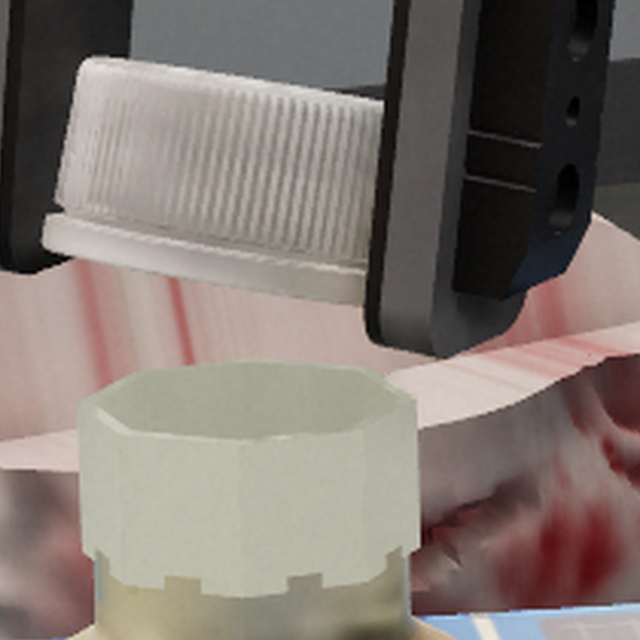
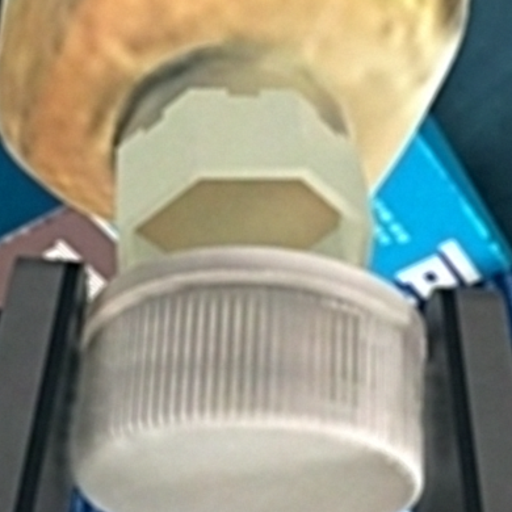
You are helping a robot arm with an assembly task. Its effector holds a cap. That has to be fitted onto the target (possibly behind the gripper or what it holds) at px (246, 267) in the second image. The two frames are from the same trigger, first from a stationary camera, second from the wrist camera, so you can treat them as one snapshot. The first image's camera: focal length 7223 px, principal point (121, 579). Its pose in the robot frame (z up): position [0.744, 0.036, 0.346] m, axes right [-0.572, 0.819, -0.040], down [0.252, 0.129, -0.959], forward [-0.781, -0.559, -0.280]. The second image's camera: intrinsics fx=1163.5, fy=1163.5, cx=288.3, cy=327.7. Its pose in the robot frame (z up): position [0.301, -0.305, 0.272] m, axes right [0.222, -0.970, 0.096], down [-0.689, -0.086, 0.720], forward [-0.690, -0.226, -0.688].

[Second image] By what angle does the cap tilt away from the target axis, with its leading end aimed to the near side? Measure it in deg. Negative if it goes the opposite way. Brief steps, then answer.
If it were straight, the cap would be seen about 47° from end-on
It's seen about 61° from end-on
Its back end leans 61 - 47 = 14° to the far side, so its leading end points to the near side
Answer: 14
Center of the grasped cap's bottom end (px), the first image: (238, 279)
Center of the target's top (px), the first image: (244, 399)
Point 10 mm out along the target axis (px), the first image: (240, 294)
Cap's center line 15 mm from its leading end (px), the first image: (265, 118)
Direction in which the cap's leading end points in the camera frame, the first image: [-0.16, 0.98, 0.09]
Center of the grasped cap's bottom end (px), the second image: (254, 338)
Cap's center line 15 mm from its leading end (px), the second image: (248, 467)
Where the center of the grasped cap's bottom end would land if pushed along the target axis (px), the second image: (246, 265)
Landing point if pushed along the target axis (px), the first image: (243, 400)
